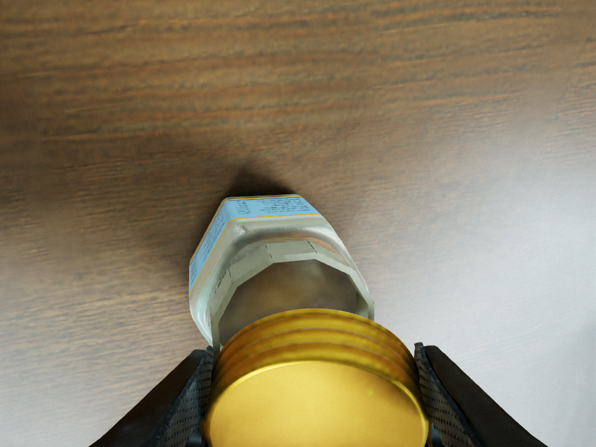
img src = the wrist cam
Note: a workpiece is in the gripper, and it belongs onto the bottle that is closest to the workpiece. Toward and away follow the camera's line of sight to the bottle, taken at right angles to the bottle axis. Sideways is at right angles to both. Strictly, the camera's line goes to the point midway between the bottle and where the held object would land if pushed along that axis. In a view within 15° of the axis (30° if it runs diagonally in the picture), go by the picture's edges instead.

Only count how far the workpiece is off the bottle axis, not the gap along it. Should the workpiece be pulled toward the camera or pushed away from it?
pulled
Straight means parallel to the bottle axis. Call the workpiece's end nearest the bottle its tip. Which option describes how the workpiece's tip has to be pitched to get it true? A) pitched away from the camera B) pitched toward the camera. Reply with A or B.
A
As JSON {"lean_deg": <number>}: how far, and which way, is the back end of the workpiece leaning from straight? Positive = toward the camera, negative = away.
{"lean_deg": -8.4}
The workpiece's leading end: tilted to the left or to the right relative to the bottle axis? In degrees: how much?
Right, 17.4°
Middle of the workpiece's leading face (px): (314, 387)
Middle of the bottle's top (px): (296, 332)
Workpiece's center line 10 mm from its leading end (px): (315, 431)
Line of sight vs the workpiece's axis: 48.9°
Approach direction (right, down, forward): [-0.22, -0.26, 0.94]
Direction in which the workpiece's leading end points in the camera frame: [0.02, -0.49, 0.87]
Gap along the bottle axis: 7 mm
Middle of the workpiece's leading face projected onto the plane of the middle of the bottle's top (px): (306, 366)
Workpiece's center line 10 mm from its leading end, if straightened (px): (328, 420)
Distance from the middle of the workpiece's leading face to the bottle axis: 9 mm
